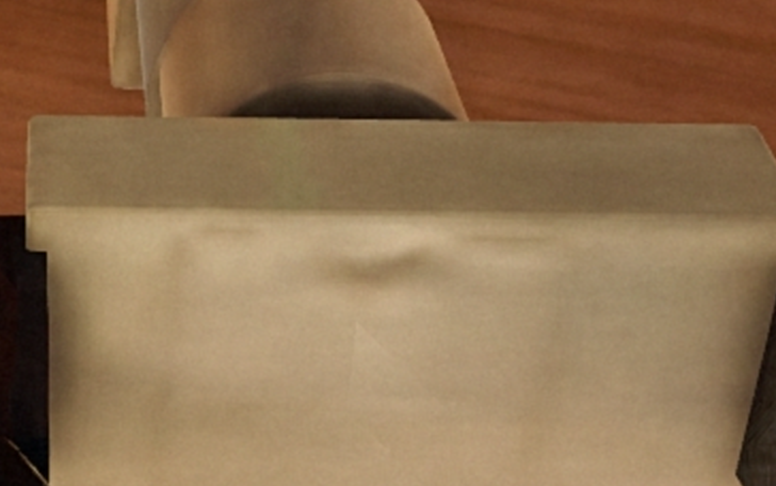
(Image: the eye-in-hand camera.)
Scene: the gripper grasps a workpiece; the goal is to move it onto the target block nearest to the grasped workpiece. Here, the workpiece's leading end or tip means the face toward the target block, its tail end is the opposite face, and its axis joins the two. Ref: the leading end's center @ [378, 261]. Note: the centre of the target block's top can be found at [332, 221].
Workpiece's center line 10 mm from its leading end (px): [394, 328]
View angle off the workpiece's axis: 34°
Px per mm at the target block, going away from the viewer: 9.7
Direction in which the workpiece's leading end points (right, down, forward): [-0.01, -0.51, 0.86]
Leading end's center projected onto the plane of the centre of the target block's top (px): [366, 214]
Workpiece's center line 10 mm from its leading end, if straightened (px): [395, 323]
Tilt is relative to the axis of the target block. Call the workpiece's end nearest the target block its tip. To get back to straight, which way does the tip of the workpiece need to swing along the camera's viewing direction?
Away from the camera
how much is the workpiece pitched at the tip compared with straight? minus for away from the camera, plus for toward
+3°
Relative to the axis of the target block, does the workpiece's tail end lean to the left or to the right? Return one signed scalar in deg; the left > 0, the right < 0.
+1
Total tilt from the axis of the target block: 3°
